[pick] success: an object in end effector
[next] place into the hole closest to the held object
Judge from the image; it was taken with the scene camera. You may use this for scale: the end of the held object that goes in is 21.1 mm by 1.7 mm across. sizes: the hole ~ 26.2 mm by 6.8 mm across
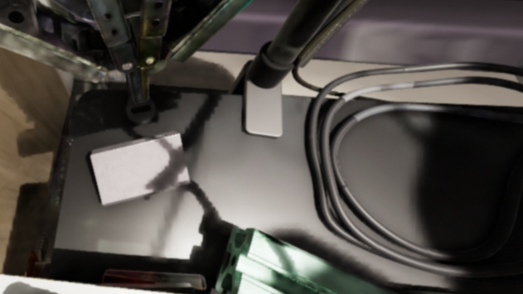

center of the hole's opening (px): (148, 138)
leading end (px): (143, 123)
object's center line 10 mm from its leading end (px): (141, 110)
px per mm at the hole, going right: 1.4
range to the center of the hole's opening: 19.8 cm
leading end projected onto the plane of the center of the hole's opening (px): (147, 138)
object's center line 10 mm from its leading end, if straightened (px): (140, 110)
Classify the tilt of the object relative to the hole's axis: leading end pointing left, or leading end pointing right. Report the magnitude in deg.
left, 0.7 deg
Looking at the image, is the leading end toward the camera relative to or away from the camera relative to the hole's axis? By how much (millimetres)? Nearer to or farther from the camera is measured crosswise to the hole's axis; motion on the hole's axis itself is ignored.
Can't tell exactly from this view: somewhere between 5 mm toward and 10 mm away. A closer look or another angle would help.
